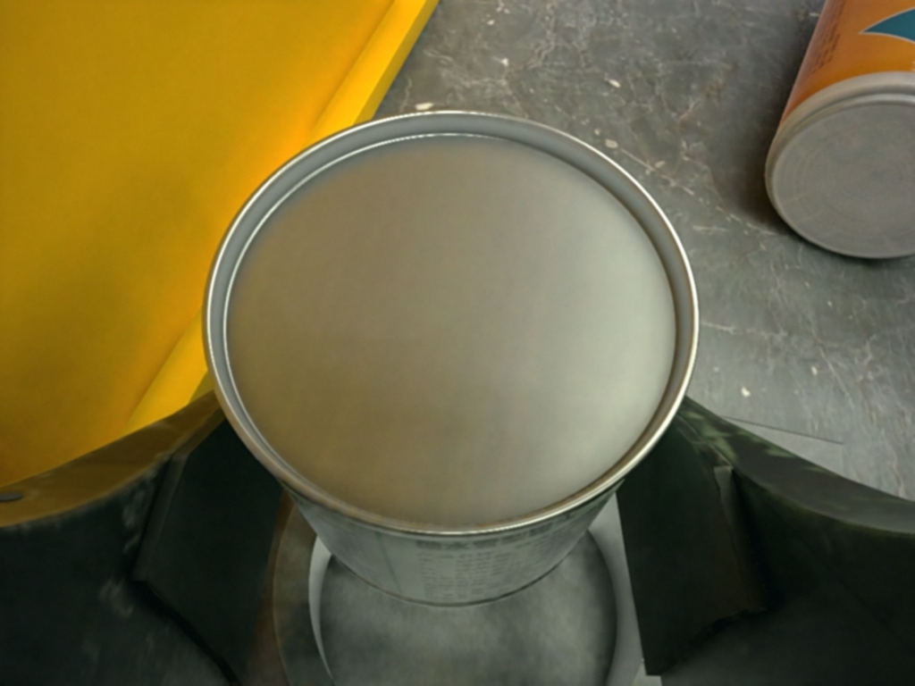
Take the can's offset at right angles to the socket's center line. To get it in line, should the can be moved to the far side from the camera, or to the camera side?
To the camera side, 22.1 mm.

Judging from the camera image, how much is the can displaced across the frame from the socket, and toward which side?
13.9 mm toward the left

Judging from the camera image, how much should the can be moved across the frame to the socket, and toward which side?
13.9 mm toward the right

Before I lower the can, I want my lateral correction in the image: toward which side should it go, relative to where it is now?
The right.

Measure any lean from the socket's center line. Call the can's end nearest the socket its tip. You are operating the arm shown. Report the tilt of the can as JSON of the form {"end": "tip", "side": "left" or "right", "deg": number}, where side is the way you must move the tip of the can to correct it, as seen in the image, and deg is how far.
{"end": "tip", "side": "left", "deg": 3}

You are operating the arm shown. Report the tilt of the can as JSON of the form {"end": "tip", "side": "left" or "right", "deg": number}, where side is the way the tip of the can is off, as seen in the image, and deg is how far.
{"end": "tip", "side": "right", "deg": 3}

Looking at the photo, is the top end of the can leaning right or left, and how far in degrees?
Left, 3°

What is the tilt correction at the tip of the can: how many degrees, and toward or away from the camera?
5° toward the camera

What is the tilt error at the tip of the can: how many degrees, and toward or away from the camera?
5° away from the camera

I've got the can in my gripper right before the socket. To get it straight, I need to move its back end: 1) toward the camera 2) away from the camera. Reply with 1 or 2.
2
